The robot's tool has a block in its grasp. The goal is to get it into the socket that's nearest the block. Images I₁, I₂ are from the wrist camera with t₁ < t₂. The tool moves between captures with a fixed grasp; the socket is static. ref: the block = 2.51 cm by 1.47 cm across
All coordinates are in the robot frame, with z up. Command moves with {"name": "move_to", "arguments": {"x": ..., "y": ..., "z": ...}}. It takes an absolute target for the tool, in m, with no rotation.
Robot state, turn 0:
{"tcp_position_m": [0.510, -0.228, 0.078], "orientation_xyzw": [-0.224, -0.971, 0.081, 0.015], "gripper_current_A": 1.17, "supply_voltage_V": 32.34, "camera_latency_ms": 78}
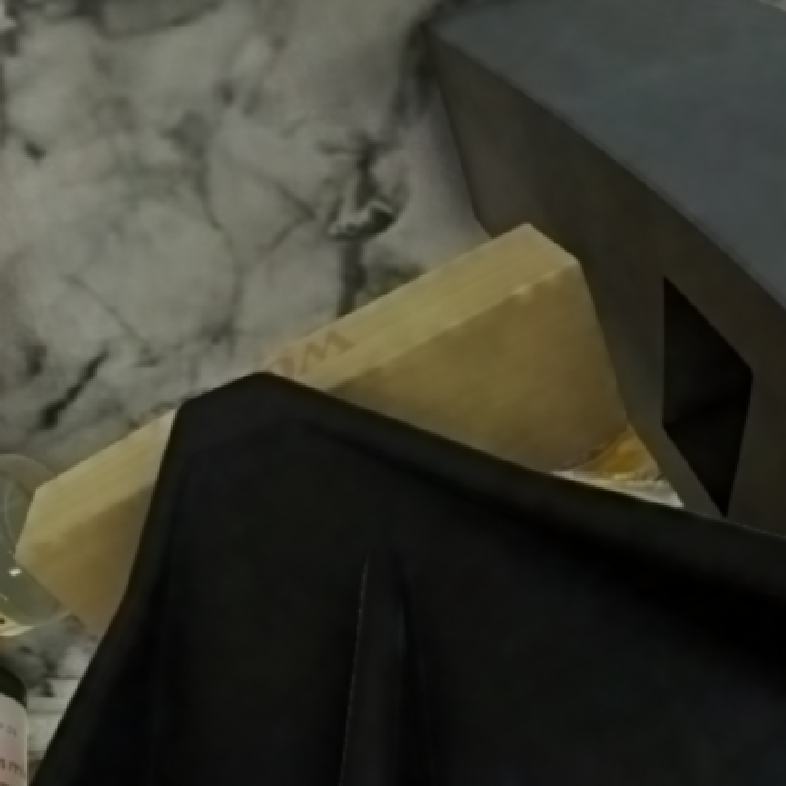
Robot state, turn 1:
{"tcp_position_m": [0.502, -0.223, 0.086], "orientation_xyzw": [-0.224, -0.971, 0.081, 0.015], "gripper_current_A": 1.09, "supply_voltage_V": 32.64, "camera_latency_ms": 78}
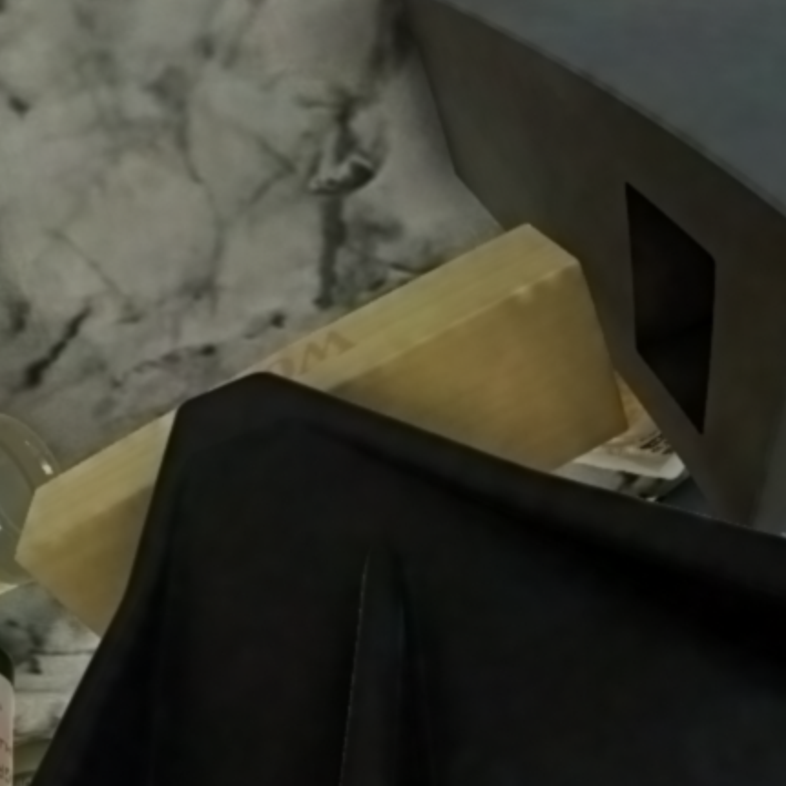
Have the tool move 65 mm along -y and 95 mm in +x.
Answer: {"name": "move_to", "arguments": {"x": 0.597, "y": -0.288, "z": 0.086}}
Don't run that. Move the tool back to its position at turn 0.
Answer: {"name": "move_to", "arguments": {"x": 0.510, "y": -0.228, "z": 0.078}}
